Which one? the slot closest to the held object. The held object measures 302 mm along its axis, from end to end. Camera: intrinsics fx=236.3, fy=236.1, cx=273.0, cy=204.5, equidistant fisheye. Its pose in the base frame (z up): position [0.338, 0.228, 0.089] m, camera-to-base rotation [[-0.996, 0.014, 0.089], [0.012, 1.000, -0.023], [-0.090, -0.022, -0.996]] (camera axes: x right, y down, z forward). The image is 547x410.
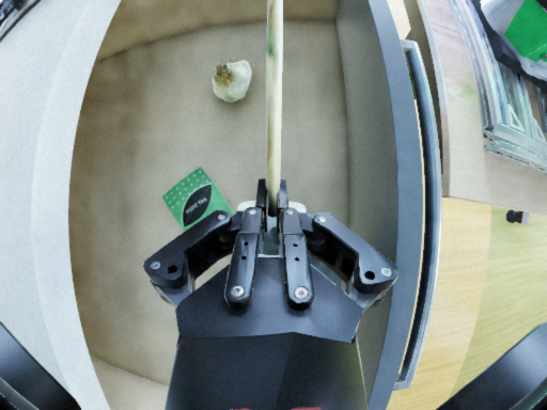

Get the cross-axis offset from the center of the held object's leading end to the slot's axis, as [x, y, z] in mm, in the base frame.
[-2.3, -0.1, -0.2]
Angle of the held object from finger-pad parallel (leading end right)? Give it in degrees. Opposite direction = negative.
+0.5
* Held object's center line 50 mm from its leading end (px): (273, 145)
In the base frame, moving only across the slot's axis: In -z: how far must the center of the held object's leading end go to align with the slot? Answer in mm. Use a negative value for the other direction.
+0.2
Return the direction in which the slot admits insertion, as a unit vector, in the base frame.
[0.00, 0.88, -0.47]
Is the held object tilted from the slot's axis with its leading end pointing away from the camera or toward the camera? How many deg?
Toward, 7.9 degrees
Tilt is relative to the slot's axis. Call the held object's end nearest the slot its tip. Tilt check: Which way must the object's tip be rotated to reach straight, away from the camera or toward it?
The tip must be rotated 7.9° away from the camera.
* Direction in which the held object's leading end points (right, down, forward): [-0.01, 0.95, 0.32]
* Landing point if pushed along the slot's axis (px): (274, 235)
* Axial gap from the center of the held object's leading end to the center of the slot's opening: 19.7 mm
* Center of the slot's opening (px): (277, 235)
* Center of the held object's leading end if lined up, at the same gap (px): (275, 213)
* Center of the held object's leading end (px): (272, 213)
